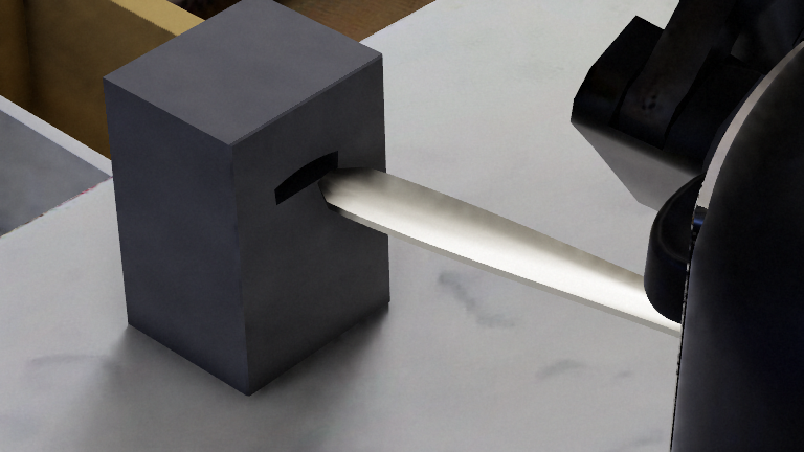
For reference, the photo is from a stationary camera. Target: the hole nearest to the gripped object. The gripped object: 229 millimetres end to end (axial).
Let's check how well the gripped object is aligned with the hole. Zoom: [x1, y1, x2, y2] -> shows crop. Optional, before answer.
[210, 0, 610, 400]
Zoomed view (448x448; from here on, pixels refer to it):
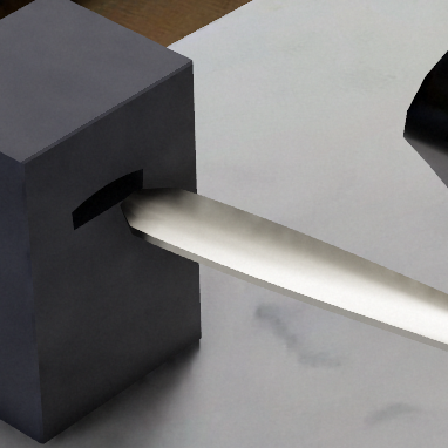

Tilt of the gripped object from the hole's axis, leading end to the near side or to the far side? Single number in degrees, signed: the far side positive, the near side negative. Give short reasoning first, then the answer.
If it were straight, the gripped object would be seen about 54° from end-on
It's seen about 61° from end-on
Its tail end leans 61 - 54 = 7° to the far side, so its leading end points to the near side
Answer: -7

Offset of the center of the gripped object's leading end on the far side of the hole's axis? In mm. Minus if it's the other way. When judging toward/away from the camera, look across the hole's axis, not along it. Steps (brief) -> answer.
Leading end at (129, 199), hole at (108, 196)
Gap along the axis ≈ 3.6 mm
Pushed straight in, it lands at (116, 192)
Its miss has a component of 5.4 px to the far side
Scale that way ≈ 2.94 px/mm
Offset = 5.4 / 2.94 = 1.8 mm
Answer: +1.8

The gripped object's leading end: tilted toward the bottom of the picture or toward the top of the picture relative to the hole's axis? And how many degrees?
down, 6 deg
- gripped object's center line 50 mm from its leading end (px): (341, 281)
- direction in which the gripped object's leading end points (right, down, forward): [-0.83, -0.32, 0.45]
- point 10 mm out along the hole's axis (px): (143, 215)
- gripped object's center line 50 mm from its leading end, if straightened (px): (316, 298)
